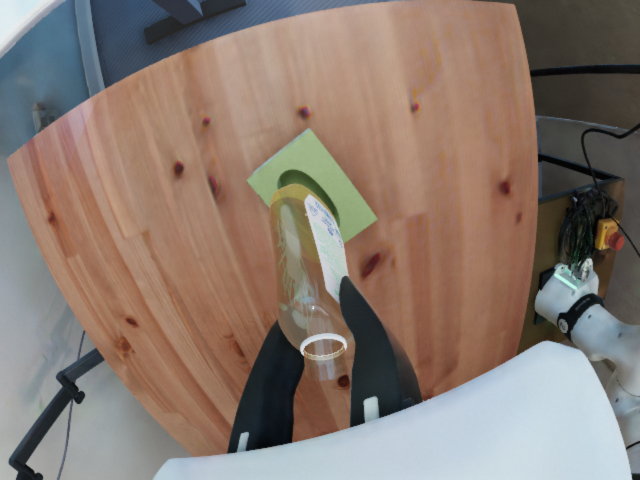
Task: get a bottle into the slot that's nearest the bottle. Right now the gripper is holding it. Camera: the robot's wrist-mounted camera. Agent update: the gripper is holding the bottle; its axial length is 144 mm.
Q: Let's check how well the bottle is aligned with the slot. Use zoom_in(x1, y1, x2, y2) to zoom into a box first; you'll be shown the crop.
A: zoom_in(160, 100, 540, 480)
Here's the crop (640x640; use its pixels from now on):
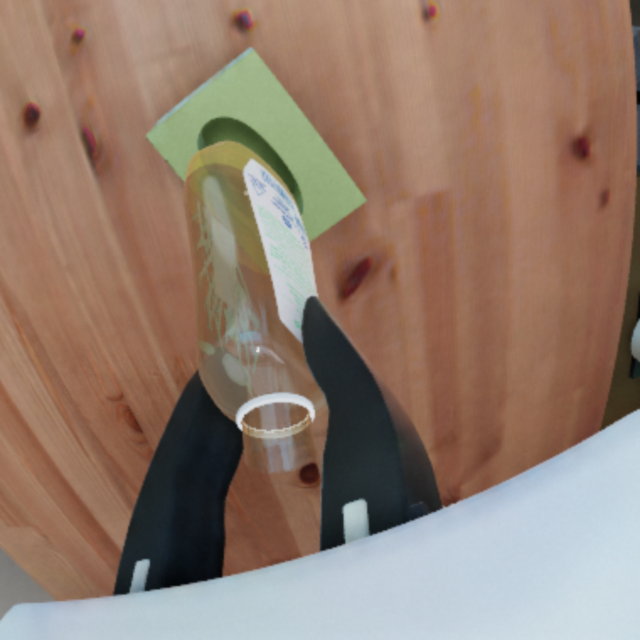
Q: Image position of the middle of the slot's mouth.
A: (251, 175)
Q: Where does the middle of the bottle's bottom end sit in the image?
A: (246, 190)
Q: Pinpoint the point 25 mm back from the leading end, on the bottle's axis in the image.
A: (249, 220)
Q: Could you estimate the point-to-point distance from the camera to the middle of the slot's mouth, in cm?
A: 28.6 cm
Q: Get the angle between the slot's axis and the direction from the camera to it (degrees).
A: 16
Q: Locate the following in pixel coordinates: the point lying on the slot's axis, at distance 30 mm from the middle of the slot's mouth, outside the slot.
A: (254, 192)
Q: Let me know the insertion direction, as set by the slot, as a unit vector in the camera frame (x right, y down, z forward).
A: [-0.07, -0.39, 0.92]
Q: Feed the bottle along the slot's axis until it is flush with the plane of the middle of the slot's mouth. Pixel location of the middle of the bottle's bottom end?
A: (244, 173)
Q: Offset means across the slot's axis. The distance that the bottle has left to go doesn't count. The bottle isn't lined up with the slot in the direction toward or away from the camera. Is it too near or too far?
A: Too near
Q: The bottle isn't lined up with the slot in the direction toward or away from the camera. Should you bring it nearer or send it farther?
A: Farther
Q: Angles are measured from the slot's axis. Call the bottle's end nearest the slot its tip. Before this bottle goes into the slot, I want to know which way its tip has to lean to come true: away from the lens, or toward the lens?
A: Away from the lens
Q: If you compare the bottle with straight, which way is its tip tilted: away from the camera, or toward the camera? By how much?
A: Toward the camera, 16 degrees
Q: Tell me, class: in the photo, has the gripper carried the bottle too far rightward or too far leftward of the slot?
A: It has carried it too far leftward.
